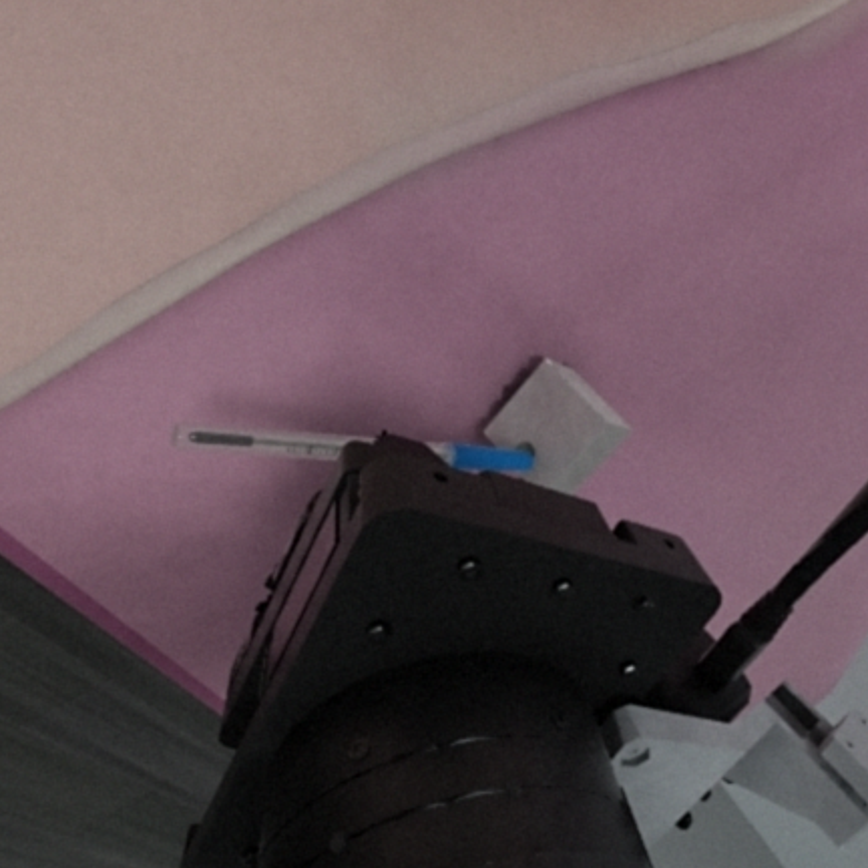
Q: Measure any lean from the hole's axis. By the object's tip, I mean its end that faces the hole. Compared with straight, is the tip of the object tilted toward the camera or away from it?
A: The tip is tilted 15° toward the camera.
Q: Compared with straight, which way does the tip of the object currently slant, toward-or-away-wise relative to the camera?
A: Toward the camera
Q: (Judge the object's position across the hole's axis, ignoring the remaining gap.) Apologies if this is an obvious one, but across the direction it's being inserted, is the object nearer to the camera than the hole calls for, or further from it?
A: nearer
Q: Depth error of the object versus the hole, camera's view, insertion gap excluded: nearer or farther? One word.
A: nearer
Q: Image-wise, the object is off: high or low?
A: Low
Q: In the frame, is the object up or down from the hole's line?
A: It's down from the line in the frame.
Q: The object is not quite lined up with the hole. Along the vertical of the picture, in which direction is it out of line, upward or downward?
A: Downward
